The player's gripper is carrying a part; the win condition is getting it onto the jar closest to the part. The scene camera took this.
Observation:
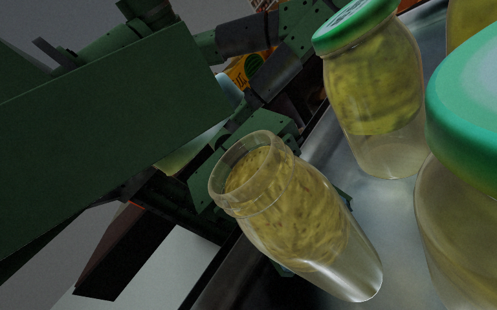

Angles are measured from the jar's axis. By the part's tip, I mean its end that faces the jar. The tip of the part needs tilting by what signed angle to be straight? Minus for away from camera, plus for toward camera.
-4°
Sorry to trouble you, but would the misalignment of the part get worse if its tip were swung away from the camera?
No
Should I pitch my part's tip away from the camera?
Yes.
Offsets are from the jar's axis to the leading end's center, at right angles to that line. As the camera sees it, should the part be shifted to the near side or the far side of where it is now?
the near side
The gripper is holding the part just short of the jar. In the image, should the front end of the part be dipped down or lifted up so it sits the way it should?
down
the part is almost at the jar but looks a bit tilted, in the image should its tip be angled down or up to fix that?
its tip should be angled down.
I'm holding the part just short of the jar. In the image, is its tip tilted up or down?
Up
